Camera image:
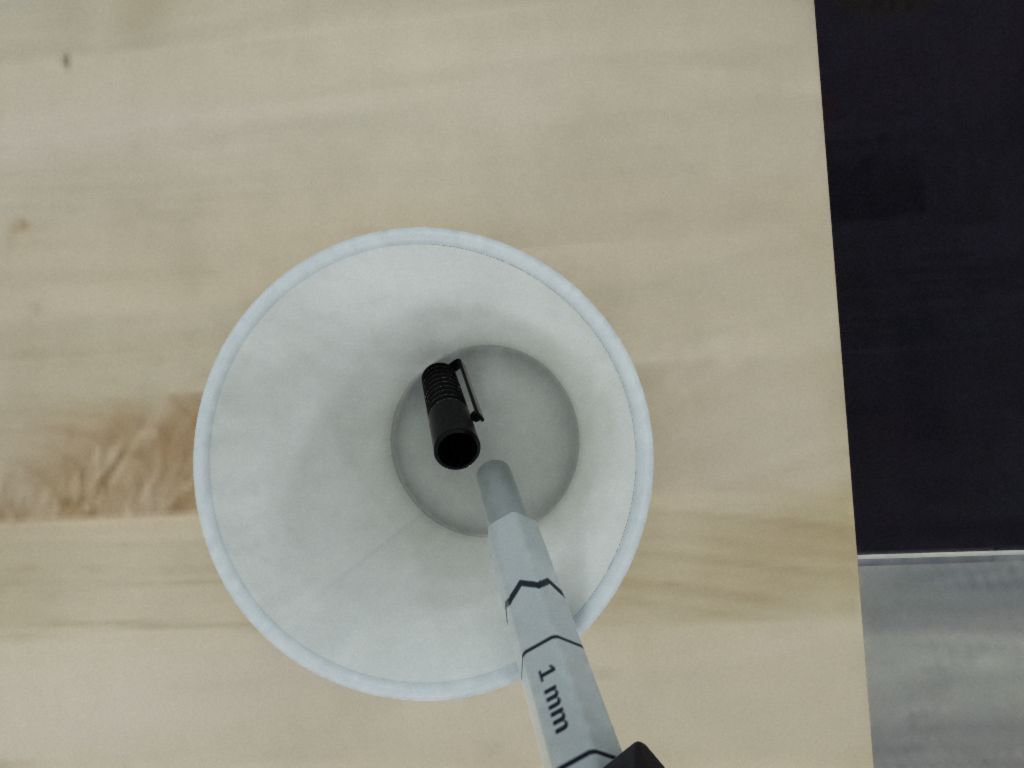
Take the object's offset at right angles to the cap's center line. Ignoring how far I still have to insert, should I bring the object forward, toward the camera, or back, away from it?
I should bring it forward.
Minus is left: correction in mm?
-7.0 mm
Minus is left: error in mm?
7.0 mm
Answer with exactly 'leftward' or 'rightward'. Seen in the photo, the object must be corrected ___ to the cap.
leftward
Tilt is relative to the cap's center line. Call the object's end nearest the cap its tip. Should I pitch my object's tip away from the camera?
No.
